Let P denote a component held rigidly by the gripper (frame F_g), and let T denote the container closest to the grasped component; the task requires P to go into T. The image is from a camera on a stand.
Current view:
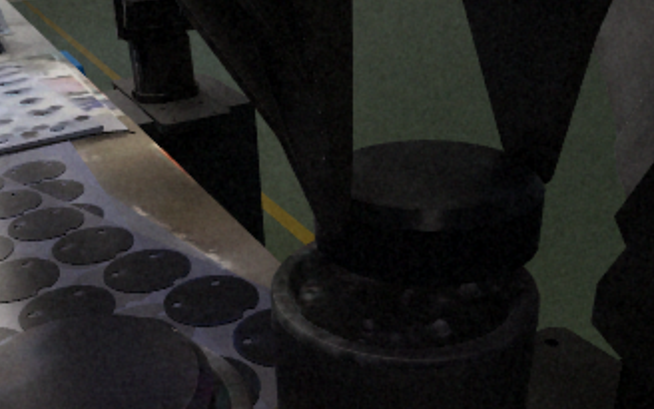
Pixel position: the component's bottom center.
(423, 233)
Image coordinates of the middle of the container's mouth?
(400, 280)
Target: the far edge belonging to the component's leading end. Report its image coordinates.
(423, 192)
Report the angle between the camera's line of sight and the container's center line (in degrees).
59
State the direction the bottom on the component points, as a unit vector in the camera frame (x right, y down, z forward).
[0.07, 0.89, 0.45]
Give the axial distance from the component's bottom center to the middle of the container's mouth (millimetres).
13.1
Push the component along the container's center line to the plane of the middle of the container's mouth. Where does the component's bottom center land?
(421, 275)
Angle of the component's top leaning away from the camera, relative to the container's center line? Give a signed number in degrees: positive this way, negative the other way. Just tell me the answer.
2
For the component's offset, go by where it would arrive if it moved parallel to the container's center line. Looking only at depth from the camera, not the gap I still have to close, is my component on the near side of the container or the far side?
It's on the far side.
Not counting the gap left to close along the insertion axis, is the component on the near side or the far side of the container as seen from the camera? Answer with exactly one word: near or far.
far
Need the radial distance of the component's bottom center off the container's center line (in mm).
6.5
